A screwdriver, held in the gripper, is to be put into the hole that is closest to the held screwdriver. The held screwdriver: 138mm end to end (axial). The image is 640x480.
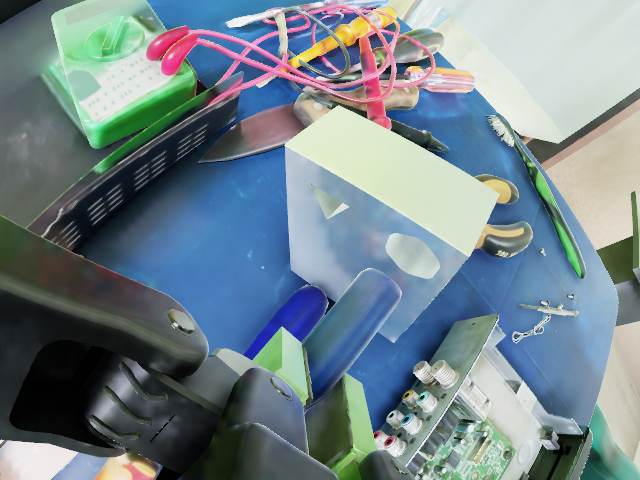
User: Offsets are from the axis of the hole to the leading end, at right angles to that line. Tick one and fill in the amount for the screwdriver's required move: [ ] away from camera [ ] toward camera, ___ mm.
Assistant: Toward camera, 4.7 mm
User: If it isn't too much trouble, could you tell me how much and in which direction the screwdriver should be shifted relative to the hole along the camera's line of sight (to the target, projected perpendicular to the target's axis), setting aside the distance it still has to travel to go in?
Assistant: 4.7 mm toward the camera
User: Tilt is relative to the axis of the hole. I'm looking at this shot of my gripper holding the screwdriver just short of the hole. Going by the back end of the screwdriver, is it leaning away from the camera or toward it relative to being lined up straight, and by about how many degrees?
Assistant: Away from the camera, 8°
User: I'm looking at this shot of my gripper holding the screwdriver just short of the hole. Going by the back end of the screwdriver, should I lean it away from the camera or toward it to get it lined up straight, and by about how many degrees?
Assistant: Toward the camera, 8°
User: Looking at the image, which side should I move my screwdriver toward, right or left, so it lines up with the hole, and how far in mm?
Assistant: Right, 2.5 mm
